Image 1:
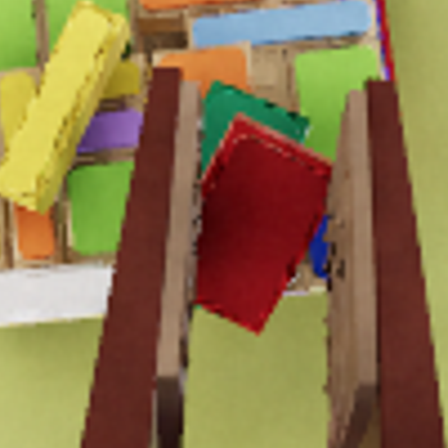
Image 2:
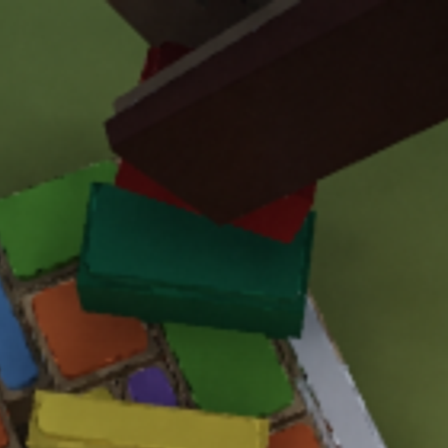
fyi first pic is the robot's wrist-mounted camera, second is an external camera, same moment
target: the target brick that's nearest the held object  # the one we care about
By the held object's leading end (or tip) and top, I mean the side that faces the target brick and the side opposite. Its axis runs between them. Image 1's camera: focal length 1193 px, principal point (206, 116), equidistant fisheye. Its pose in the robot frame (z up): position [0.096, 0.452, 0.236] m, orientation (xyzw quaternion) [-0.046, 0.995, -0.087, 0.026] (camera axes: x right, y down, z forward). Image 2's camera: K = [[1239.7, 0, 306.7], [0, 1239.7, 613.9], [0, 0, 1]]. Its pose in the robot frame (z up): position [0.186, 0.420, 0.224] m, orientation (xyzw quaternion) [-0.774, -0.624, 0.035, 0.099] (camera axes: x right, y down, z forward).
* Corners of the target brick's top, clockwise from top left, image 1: (216, 83), (303, 121), (220, 309), (132, 270)

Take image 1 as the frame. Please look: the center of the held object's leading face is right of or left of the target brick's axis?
Right

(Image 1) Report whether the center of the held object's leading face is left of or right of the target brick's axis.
Right
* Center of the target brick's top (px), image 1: (218, 195)
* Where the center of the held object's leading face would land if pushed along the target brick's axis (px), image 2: (214, 205)

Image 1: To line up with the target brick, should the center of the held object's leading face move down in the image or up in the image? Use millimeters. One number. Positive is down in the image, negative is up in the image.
-4
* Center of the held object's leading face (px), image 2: (213, 166)

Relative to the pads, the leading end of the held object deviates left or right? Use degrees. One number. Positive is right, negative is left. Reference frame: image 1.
1

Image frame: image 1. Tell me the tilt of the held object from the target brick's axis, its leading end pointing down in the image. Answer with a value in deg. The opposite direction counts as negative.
-15
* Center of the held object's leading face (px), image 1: (248, 215)
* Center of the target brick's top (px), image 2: (197, 240)
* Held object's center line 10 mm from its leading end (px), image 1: (248, 229)
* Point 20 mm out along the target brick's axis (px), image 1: (213, 178)

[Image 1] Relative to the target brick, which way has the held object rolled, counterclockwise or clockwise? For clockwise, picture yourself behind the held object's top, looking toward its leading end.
Clockwise

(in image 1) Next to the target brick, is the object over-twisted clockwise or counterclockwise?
clockwise
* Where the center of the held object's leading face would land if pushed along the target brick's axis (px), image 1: (248, 221)
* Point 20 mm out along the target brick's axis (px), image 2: (194, 159)

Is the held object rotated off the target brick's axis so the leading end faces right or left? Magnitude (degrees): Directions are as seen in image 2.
15° left

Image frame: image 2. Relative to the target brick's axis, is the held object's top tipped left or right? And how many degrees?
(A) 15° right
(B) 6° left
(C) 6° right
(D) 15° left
A

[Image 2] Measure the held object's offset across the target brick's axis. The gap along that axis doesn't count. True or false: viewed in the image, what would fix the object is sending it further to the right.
False

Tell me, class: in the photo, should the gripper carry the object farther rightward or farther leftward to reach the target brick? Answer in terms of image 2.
It should carry it farther leftward.

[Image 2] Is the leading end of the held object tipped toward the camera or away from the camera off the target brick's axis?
Toward
